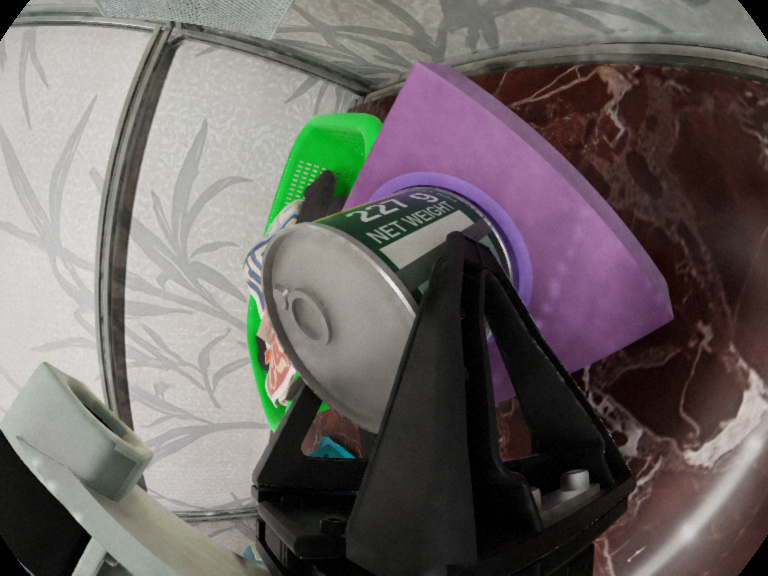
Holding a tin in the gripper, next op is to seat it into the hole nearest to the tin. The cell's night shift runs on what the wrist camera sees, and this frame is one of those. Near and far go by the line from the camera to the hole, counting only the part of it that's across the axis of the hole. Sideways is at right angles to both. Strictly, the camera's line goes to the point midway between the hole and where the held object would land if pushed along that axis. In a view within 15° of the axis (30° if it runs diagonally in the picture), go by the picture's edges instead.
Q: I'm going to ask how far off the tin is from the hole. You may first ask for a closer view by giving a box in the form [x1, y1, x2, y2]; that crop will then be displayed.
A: [260, 120, 590, 450]
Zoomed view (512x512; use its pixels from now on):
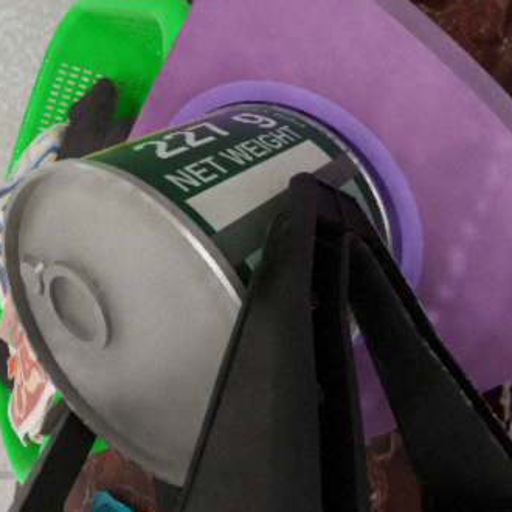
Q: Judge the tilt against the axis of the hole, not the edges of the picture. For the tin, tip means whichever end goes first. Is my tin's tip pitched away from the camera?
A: Yes.
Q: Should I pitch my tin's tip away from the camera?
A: No.
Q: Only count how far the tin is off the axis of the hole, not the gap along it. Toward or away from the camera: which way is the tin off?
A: Toward the camera
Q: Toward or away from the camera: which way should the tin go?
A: Away from the camera
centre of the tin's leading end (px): [265, 236]
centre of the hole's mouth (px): [272, 230]
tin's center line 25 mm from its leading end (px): [212, 274]
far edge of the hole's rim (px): [213, 289]
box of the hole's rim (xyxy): [167, 101, 402, 336]
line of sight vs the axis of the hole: 41 degrees
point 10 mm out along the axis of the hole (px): [256, 247]
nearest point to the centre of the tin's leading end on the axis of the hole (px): [258, 244]
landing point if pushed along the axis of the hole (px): [279, 222]
